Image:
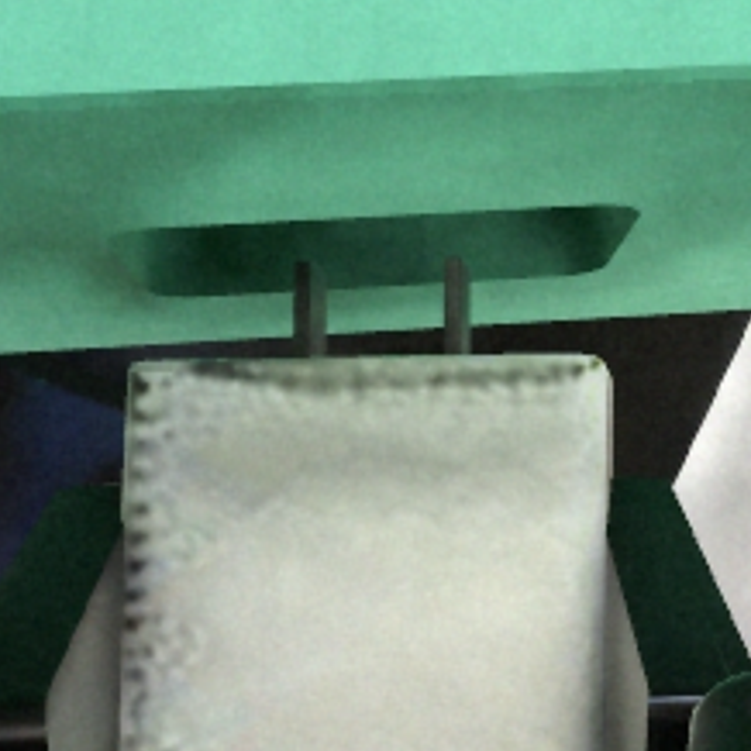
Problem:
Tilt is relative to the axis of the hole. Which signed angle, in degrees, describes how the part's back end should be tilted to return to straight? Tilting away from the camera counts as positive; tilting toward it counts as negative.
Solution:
-3°

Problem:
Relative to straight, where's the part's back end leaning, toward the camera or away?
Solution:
It's leaning away from the camera.

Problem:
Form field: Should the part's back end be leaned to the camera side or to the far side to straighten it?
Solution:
The back end should be leaned 3° to the camera side.

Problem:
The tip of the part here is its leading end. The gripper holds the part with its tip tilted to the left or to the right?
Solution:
The tip is tilted to the right.

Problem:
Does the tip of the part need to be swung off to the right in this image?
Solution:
No.
